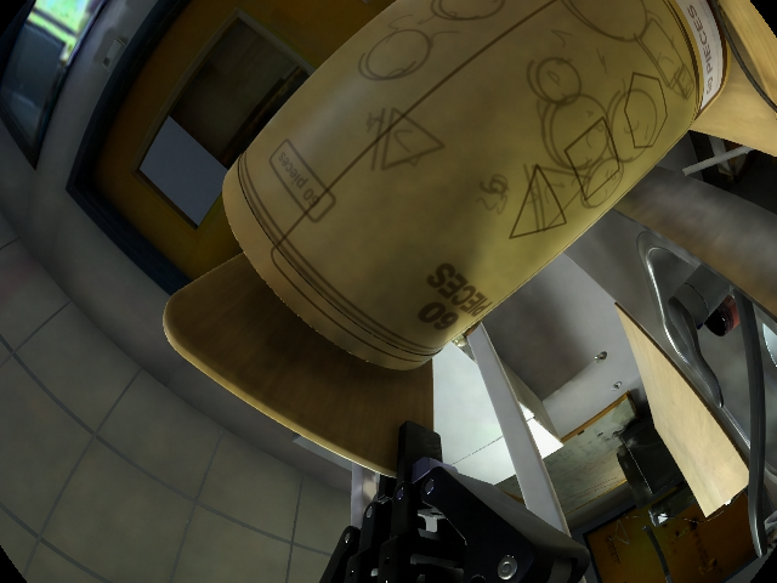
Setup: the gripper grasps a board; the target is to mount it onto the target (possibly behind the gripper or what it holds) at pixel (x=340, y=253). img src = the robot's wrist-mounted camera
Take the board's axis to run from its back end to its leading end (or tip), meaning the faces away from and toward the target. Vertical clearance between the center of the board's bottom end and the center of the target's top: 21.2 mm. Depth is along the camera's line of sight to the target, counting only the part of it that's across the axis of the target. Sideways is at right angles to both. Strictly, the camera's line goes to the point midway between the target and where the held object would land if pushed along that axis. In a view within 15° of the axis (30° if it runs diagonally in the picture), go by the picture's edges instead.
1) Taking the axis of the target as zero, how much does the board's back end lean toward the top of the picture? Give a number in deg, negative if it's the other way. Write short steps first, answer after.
Leading end at (347, 295)
10 mm back along its center line: (341, 305)
If it were straight, that would be at (338, 303)
The difference has a component of 3.2 px toward the bottom of the picture
At about 1.36 px/mm, that's 3.2 / 1.36 = 2.4 mm
Its back end leans asin(2.4 / 10) = 14° that way, so its leading end points toward the top of the picture
Final answer: -14
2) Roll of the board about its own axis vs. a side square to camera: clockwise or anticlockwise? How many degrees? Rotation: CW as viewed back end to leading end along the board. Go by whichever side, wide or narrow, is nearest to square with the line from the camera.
clockwise, 2 degrees
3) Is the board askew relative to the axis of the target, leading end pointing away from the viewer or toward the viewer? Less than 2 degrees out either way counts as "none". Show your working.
Leading end at (347, 295)
10 mm back along its center line: (341, 305)
If it were straight, that would be at (338, 303)
The difference has a component of 0.1 px away from the viewer
At about 0.62 px/mm, that's 0.1 / 0.62 = 0.2 mm
Its back end leans asin(0.2 / 10) = 1° that way, so its leading end points toward the viewer
Final answer: none
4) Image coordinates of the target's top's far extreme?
(369, 234)
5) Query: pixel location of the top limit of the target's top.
(255, 162)
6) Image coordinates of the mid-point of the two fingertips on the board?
(411, 438)
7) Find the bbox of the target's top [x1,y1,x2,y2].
[221, 163, 429, 369]
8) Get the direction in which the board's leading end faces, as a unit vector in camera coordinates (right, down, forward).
[0.54, -0.76, -0.37]
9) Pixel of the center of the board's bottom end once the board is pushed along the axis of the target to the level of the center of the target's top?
(368, 276)
